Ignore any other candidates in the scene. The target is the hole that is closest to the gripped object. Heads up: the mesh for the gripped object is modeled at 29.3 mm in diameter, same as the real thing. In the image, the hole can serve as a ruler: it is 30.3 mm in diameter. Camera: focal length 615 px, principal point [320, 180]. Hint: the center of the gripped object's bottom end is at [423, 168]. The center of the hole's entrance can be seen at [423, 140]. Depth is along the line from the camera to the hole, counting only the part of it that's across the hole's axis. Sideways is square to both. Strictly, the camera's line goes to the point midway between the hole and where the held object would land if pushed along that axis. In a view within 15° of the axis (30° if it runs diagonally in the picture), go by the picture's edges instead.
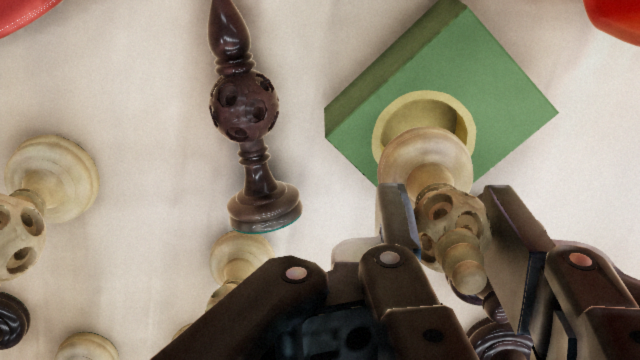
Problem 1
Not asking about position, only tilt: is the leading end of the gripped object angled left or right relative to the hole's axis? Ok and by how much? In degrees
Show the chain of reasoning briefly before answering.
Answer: Leading end at [423, 168]
50 mm back along its center line: [455, 249]
If it were straight, that would be at [456, 248]
The difference has a component of 0.7 px left
At about 4.22 px/mm, that's 0.7 / 4.22 = 0.2 mm
Its rear end leans asin(0.2 / 50) = 0° that way
=> 0°
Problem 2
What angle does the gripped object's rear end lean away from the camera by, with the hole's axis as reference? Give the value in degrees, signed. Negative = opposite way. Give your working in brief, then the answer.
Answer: Leading end at [423, 168]
50 mm back along its center line: [455, 249]
If it were straight, that would be at [456, 248]
The difference has a component of 0.7 px farther from the camera
At about 3.59 px/mm, that's 0.7 / 3.59 = 0.2 mm
Its rear end leans asin(0.2 / 50) = 0° that way
=> 0
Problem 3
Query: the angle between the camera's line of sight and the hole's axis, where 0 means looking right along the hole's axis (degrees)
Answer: 22
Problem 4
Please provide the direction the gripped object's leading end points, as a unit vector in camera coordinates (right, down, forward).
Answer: [0.00, -0.40, 0.91]
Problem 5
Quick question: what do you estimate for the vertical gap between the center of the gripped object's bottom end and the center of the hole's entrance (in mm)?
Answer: 23.1
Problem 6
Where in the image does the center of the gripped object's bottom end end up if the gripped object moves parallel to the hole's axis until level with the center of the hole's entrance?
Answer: [413, 143]
